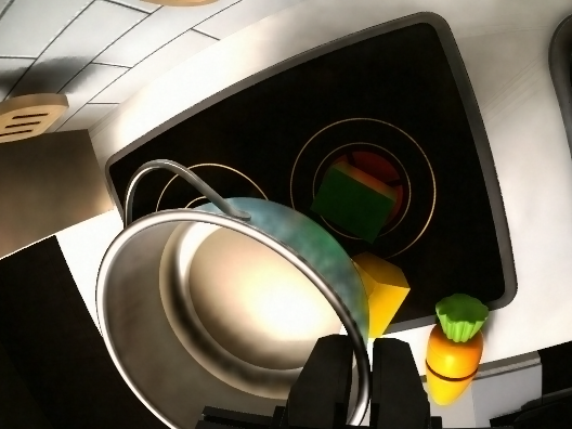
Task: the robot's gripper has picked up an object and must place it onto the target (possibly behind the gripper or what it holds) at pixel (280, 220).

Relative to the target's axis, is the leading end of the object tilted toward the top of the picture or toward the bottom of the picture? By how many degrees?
up, 1.3°
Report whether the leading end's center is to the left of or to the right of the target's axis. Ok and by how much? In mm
right, 13.4 mm
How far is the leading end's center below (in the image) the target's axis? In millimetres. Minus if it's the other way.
23.5
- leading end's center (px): (260, 302)
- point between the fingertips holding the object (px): (363, 354)
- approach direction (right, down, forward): [0.24, -0.34, 0.91]
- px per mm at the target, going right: 1.4
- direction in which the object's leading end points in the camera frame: [0.24, -0.36, 0.90]
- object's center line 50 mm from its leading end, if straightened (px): (213, 359)
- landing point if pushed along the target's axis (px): (300, 255)
